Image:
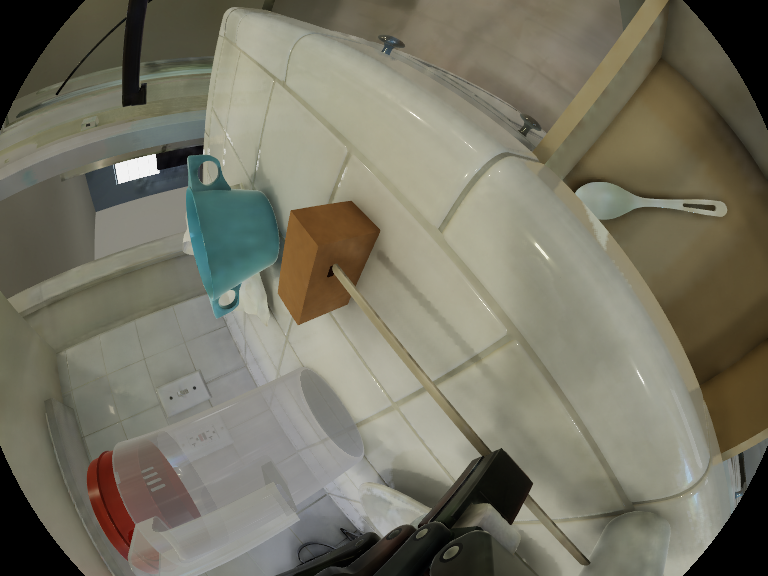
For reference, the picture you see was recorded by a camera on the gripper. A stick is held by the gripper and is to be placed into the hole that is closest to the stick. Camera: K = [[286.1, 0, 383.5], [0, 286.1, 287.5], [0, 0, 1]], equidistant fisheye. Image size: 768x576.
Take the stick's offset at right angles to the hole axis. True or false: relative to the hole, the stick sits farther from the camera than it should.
False
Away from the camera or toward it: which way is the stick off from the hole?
toward
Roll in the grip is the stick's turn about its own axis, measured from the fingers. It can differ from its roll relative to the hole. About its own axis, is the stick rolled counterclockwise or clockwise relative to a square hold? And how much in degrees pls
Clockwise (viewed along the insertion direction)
Can't tell exactly from this view: somewhere between 2° counterclockwise and 40° counterclockwise. A closer look or another angle would help.
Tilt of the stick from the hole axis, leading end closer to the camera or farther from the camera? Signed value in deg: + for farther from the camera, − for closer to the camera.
1
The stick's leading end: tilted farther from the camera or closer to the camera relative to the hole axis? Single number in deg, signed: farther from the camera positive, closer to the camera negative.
1
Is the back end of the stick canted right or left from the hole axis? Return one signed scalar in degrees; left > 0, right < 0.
0
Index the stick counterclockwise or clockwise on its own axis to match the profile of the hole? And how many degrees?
Hard to tell from this view: probably between 15° clockwise and 23° counterclockwise. A closer look or another angle would help.
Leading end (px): (333, 266)
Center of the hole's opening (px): (331, 271)
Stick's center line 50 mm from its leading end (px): (406, 357)
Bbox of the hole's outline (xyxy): [326, 264, 336, 277]
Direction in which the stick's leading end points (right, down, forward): [-0.60, -0.71, 0.36]
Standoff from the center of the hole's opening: 3 mm
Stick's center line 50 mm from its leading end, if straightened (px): (407, 357)
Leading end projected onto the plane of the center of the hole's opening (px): (329, 261)
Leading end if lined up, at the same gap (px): (335, 275)
